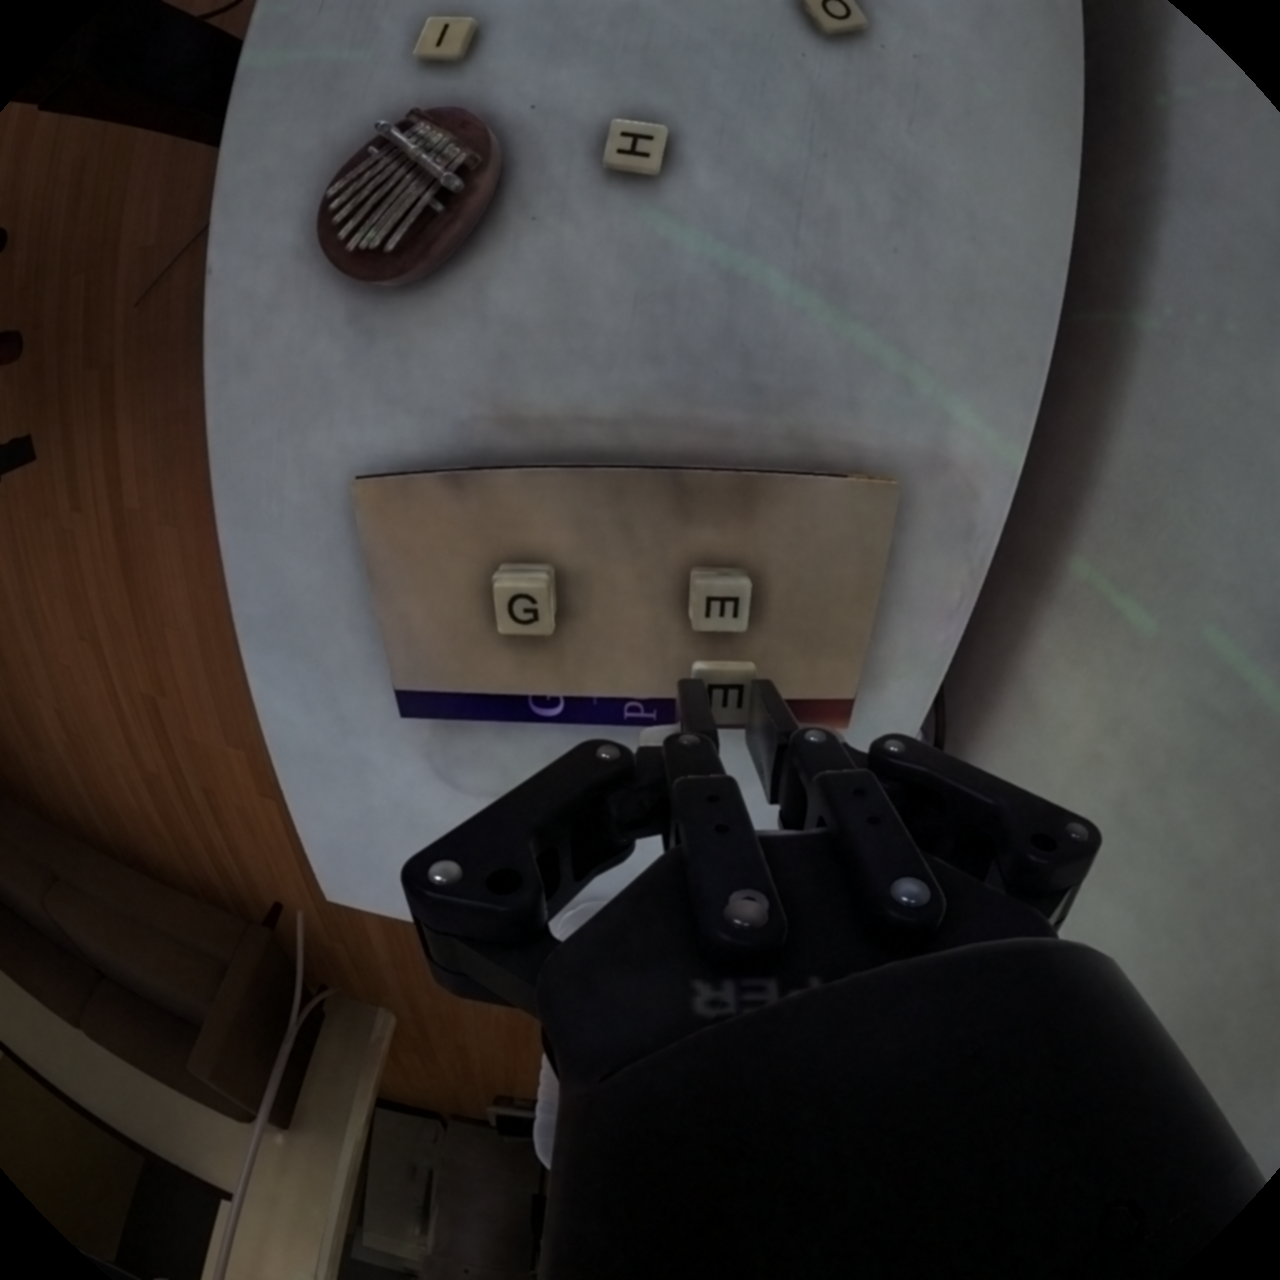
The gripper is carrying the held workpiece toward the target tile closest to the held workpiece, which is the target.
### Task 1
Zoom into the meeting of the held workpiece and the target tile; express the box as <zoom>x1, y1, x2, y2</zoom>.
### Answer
<zoom>600, 550, 840, 790</zoom>
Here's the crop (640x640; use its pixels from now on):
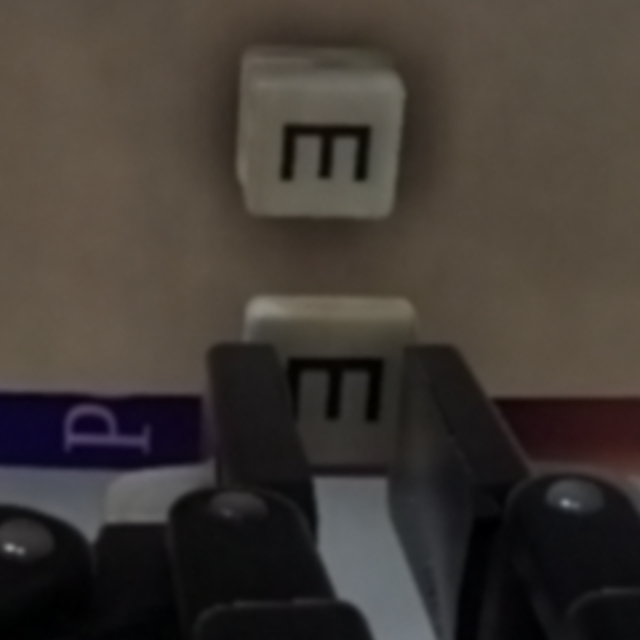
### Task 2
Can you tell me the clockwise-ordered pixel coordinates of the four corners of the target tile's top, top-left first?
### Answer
(252, 81), (407, 84), (393, 221), (244, 218)
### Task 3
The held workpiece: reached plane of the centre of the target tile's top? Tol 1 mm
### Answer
no
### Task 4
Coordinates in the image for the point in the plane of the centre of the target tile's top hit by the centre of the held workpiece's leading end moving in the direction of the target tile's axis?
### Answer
(302, 254)
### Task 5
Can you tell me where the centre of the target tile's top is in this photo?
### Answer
(325, 153)
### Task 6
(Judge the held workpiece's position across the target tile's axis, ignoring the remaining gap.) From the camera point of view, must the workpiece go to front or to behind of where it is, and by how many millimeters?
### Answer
To front, 14.0 mm
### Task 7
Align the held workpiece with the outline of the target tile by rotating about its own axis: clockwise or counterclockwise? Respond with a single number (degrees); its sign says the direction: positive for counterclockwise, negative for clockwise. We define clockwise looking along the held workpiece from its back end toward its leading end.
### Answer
0.7
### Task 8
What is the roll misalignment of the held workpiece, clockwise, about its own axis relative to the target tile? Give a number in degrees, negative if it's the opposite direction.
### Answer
0.7
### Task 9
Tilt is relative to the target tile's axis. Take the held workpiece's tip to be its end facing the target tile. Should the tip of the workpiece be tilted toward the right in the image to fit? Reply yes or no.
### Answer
yes
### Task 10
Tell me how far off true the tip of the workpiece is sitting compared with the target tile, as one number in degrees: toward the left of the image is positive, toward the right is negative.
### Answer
4.5°
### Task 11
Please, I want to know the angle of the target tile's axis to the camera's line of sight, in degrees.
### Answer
27.6°
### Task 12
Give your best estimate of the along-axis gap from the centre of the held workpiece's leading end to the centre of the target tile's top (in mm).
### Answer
27.2 mm
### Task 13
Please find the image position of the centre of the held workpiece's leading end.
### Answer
(323, 374)
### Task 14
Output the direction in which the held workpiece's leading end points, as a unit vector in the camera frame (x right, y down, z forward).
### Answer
[-0.01, -0.30, 0.95]
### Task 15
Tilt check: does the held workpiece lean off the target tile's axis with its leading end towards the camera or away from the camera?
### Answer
away
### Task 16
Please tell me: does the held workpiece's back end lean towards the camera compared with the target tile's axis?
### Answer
yes
